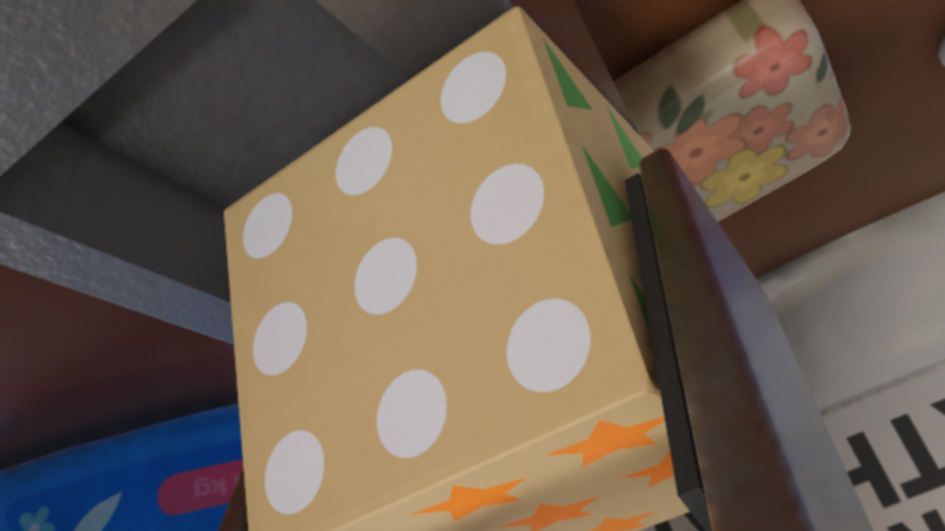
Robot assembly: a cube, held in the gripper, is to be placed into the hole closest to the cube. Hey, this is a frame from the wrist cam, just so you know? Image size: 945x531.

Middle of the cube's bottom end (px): (467, 189)
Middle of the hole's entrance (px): (265, 179)
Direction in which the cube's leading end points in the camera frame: [-0.22, -0.84, 0.50]
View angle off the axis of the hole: 48 deg
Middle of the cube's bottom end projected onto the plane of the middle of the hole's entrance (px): (456, 157)
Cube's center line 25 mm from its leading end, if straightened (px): (507, 316)
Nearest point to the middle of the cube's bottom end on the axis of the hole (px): (271, 214)
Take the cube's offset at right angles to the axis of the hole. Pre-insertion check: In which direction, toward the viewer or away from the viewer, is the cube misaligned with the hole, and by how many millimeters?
Away from the viewer, 4.6 mm
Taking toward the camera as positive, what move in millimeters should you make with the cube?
4.6 mm
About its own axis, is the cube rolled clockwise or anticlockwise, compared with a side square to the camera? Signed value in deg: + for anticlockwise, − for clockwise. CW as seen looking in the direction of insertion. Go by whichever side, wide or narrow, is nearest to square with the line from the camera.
27
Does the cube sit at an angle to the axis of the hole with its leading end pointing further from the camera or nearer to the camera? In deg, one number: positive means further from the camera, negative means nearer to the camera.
-2
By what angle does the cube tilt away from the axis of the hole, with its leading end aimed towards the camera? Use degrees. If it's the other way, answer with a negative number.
2
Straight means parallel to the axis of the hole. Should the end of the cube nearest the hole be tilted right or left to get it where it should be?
left
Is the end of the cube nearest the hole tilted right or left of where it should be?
right
